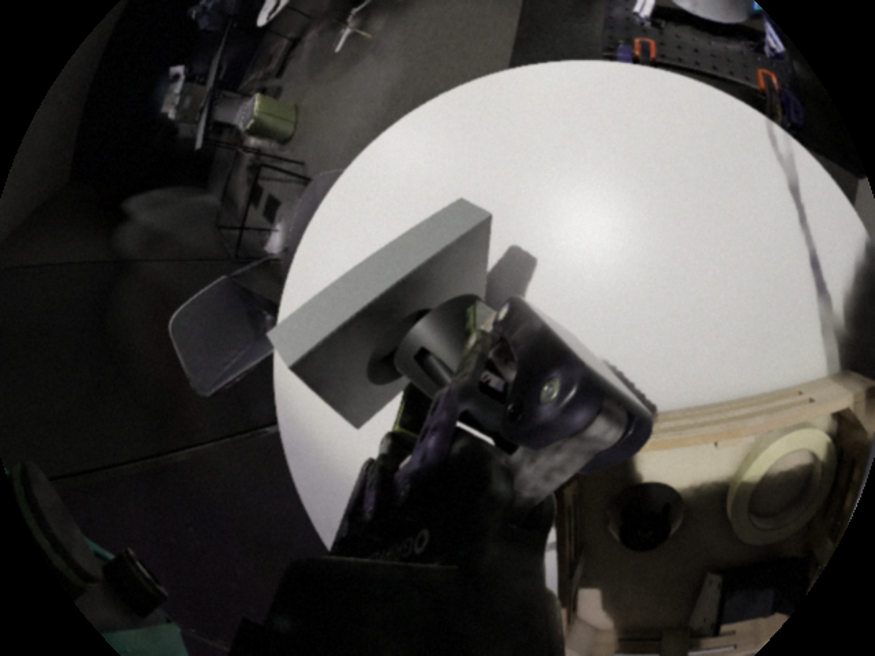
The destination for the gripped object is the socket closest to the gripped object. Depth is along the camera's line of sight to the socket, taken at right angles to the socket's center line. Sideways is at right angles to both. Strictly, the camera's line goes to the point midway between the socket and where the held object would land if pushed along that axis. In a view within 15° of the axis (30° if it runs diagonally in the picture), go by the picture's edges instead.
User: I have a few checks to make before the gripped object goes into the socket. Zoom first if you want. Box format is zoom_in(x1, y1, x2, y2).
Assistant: zoom_in(260, 150, 550, 440)
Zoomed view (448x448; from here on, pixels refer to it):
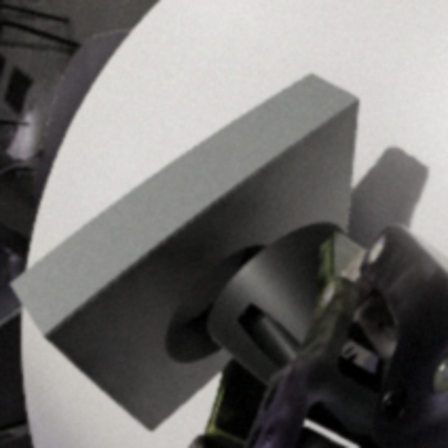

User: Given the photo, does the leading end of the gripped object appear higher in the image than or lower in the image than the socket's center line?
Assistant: Higher

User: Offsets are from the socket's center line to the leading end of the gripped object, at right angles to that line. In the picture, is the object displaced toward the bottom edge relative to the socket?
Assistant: No

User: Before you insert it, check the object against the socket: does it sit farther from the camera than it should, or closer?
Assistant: Closer

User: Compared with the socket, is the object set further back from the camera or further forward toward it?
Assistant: Further forward

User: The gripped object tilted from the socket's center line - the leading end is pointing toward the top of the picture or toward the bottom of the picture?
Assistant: Up

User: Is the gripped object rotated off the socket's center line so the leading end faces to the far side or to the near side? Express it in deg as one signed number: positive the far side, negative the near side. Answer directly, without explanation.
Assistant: 0
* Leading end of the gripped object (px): (280, 287)
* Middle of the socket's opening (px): (225, 307)
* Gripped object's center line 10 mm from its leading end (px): (296, 306)
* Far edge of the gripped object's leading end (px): (298, 309)
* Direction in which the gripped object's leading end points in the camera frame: [-0.58, -0.69, 0.42]
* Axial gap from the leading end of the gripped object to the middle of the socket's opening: 22.5 mm
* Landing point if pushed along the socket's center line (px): (239, 252)
